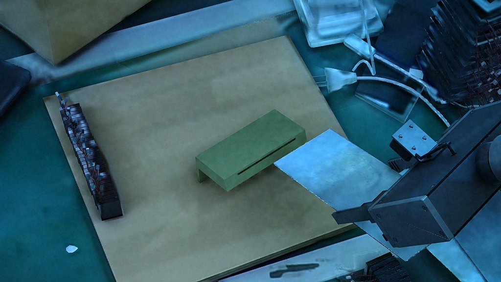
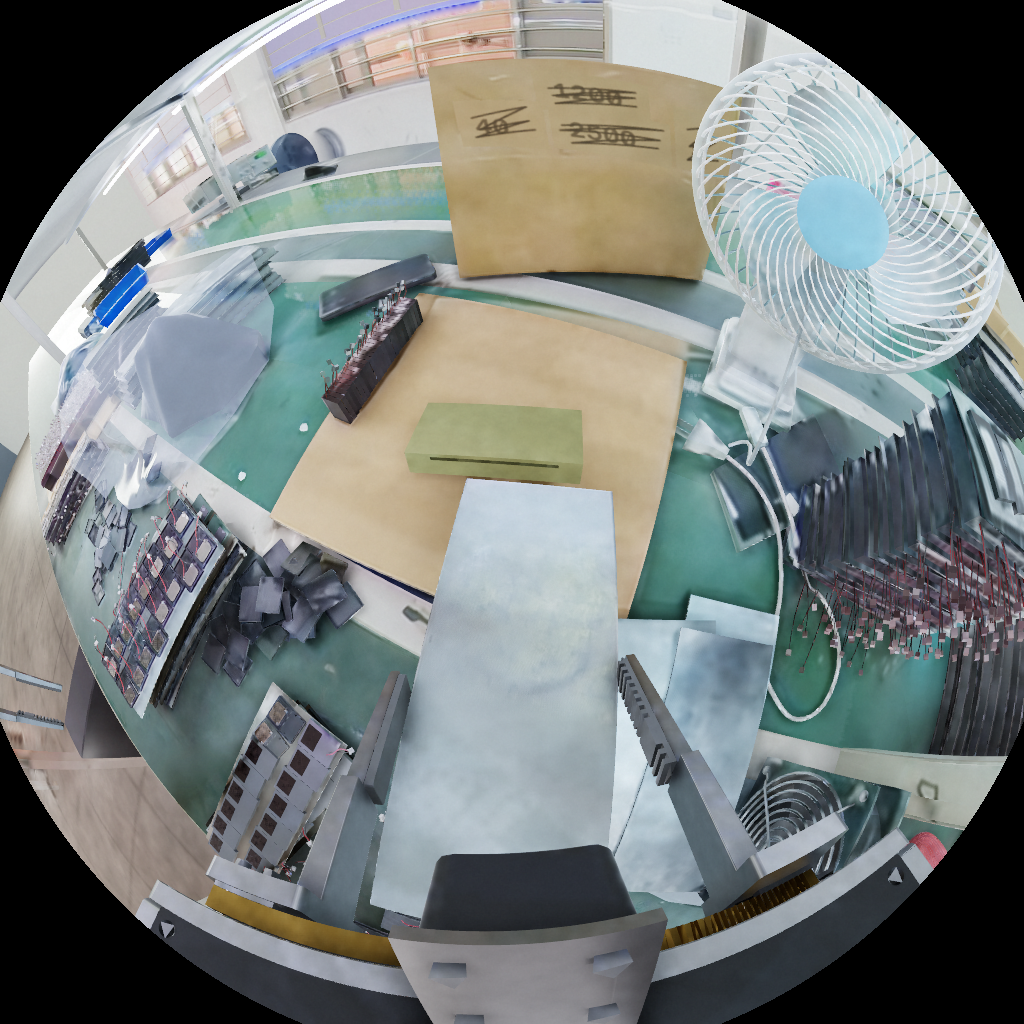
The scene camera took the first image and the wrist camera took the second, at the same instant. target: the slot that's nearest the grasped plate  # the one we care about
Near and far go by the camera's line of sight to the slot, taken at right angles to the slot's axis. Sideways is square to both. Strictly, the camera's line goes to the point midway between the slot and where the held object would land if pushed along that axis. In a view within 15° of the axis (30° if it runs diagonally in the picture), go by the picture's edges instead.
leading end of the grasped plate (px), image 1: (302, 145)
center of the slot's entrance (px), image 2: (492, 462)
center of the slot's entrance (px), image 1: (266, 156)
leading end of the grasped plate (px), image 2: (539, 485)

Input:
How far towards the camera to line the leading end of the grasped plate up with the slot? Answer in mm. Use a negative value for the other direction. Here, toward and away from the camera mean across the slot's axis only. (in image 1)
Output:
+6.4

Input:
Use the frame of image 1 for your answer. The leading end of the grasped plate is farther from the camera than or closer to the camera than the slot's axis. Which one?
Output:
farther
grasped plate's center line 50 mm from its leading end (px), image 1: (331, 166)
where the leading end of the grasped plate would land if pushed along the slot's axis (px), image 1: (286, 135)

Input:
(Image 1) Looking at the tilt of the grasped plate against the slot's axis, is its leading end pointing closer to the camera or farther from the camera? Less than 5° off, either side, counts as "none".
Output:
none
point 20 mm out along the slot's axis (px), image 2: (487, 485)

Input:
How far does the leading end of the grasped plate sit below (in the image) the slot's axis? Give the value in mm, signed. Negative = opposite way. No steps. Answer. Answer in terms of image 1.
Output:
-31.3
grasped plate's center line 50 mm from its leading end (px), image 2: (530, 564)

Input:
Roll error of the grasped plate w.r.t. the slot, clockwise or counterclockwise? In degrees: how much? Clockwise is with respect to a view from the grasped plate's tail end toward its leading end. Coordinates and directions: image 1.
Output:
clockwise, 1°
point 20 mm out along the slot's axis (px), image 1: (278, 164)
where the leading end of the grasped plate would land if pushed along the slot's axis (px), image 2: (542, 451)

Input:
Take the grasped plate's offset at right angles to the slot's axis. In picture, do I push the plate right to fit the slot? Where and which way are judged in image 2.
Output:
No
